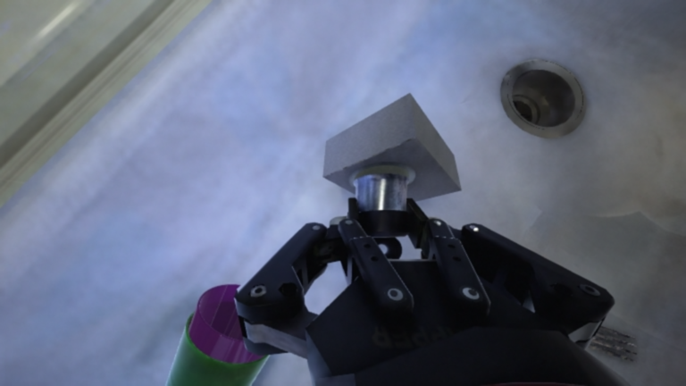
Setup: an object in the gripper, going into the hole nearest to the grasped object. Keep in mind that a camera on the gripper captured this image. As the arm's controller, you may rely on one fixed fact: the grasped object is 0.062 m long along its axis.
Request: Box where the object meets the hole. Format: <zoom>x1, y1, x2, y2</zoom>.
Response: <zoom>310, 80, 480, 250</zoom>
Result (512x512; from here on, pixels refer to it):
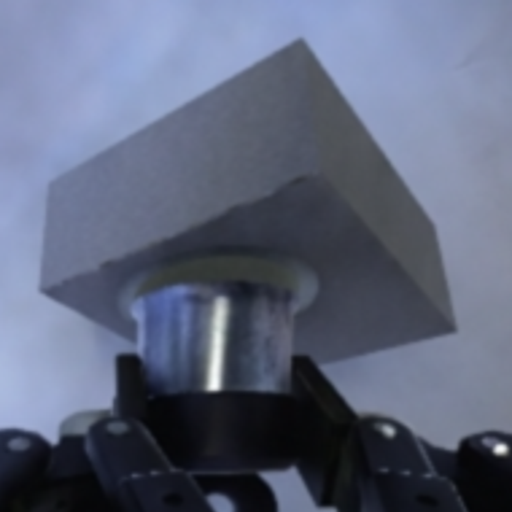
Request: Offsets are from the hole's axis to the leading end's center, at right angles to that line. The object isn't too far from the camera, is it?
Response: No, it isn't.
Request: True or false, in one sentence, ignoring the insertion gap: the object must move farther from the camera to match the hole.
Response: True, it must move farther from the camera.
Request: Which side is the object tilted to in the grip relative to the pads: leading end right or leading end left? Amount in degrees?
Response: 2° right
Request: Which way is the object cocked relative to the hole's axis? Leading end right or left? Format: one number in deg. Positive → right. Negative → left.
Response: 1
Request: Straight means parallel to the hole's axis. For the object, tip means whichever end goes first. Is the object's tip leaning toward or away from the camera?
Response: It's leaning toward the camera.
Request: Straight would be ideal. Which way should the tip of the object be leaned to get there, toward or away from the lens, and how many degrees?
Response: Away from the lens, 11°
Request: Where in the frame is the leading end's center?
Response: (214, 306)
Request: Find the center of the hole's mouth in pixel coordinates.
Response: (214, 299)
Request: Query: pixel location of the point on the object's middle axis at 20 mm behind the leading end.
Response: (215, 383)
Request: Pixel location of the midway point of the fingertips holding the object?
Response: (207, 387)
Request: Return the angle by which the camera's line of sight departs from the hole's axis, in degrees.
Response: 61
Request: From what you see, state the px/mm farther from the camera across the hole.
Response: 1.8
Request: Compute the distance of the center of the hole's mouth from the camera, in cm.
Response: 17.9 cm
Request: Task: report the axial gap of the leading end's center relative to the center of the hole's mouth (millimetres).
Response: 5.4
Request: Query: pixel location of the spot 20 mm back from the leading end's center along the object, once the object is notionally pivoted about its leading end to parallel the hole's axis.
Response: (216, 379)
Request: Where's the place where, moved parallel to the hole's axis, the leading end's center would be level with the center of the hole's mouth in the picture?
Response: (213, 288)
